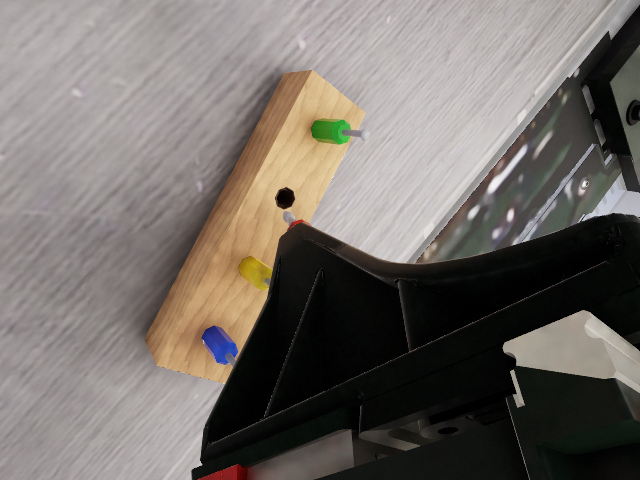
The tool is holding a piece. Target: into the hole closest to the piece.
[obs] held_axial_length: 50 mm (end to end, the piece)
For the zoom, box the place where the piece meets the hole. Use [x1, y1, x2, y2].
[240, 150, 340, 250]
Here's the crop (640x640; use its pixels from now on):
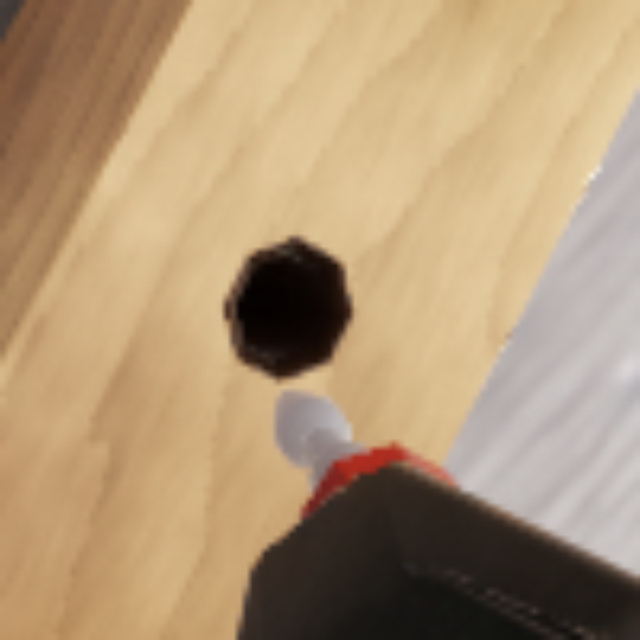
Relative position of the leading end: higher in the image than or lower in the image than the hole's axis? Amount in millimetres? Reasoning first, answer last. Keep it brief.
Leading end at x=287, y=401, hole at x=288, y=309
Gap along the axis ≈ 8.1 mm
Pushed straight in, it lands at x=231, y=376
Its miss has a component of 83.6 px toward the bottom of the picture
Scale that way ≈ 15.52 px/mm
Offset = 83.6 / 15.52 = 5.4 mm
So: 5.4 mm lower
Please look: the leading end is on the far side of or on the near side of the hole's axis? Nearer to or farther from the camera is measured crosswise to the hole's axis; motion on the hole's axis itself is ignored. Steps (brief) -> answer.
Leading end at x=287, y=401, hole at x=288, y=309
Gap along the axis ≈ 8.1 mm
Pushed straight in, it lands at x=231, y=376
Its miss has a component of 28.6 px to the near side
Scale that way ≈ 13.76 px/mm
Offset = 28.6 / 13.76 = 2.1 mm
So: near side
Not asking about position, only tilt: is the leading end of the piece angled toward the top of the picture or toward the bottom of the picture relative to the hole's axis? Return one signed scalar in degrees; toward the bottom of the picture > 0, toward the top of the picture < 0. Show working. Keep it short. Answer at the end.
Leading end at x=287, y=401
10 mm back along its center line: x=337, y=467
If it were straight, that would be at x=363, y=433
The difference has a component of 40.9 px toward the bottom of the picture
At about 16.83 px/mm, that's 40.9 / 16.83 = 2.4 mm
Its rear end leans asin(2.4 / 10) = 14° that way, so its leading end points toward the top of the picture
So: -14
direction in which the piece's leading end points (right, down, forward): [-0.36, -0.44, 0.82]
